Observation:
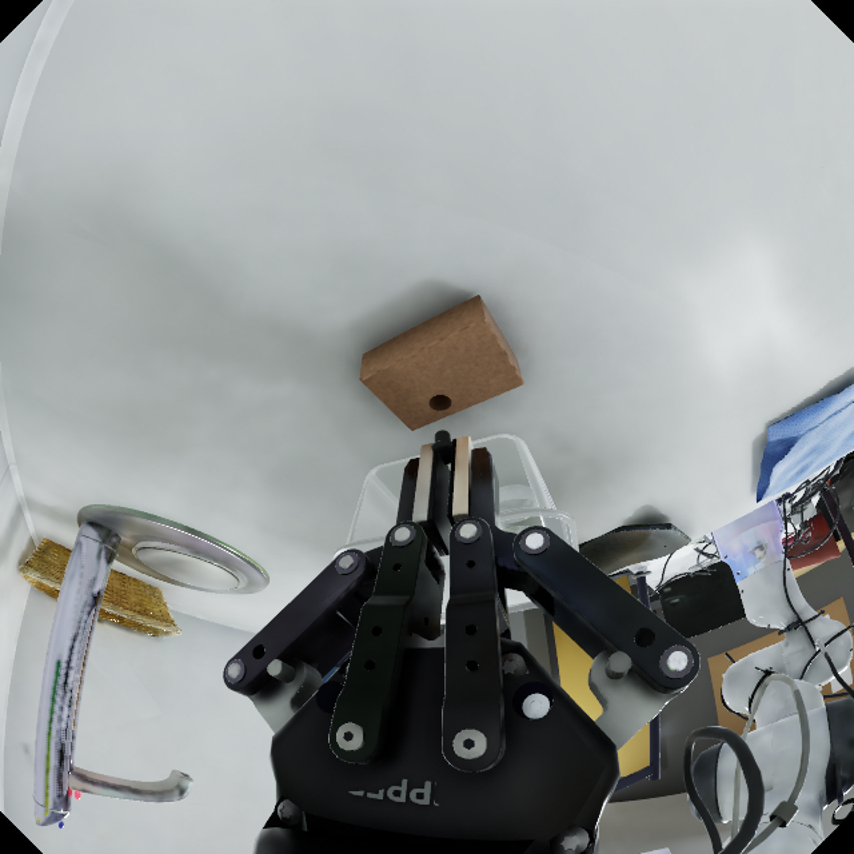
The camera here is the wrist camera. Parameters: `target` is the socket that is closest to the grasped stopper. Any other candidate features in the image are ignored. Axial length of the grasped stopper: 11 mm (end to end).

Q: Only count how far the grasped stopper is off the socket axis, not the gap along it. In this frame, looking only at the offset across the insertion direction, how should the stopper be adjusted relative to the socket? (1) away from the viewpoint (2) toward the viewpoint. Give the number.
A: 2
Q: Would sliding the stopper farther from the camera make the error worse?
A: Yes
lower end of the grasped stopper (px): (442, 434)
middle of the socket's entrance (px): (440, 403)
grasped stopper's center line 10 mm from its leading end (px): (444, 454)
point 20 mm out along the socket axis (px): (443, 444)
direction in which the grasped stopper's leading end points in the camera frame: [-0.05, -0.68, 0.74]
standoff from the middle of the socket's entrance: 11.8 mm
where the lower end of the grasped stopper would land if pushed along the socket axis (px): (440, 411)
